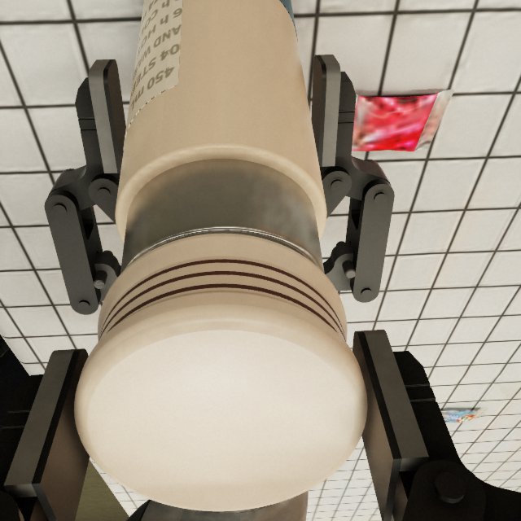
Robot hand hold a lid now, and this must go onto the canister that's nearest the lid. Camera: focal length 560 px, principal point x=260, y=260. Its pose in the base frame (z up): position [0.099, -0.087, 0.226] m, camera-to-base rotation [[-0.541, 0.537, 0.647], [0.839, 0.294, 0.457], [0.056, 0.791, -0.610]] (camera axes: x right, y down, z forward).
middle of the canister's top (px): x=223, y=294
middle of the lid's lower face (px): x=224, y=337
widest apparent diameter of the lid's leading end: 247 px
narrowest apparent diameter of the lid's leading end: 188 px
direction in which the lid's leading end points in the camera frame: [-0.05, -0.55, 0.83]
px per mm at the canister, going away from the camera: 2.0
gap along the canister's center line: 13 mm
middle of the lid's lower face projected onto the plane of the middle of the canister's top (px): x=223, y=295
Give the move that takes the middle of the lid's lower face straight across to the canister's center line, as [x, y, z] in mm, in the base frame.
[-0.5, -0.1, 0.0]
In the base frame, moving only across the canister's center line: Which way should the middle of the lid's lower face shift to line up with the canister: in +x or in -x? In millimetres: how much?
0 mm
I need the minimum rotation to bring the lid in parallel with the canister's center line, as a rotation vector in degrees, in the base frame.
[-10, 16, 0]
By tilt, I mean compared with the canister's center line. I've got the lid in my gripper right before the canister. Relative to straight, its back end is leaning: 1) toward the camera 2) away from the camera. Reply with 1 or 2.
1
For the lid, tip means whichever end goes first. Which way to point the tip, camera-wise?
Toward the camera.
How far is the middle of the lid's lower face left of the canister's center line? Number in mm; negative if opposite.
0
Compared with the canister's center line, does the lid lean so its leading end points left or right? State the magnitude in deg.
1 degree right
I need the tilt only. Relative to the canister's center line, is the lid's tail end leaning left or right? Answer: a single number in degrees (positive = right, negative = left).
-1
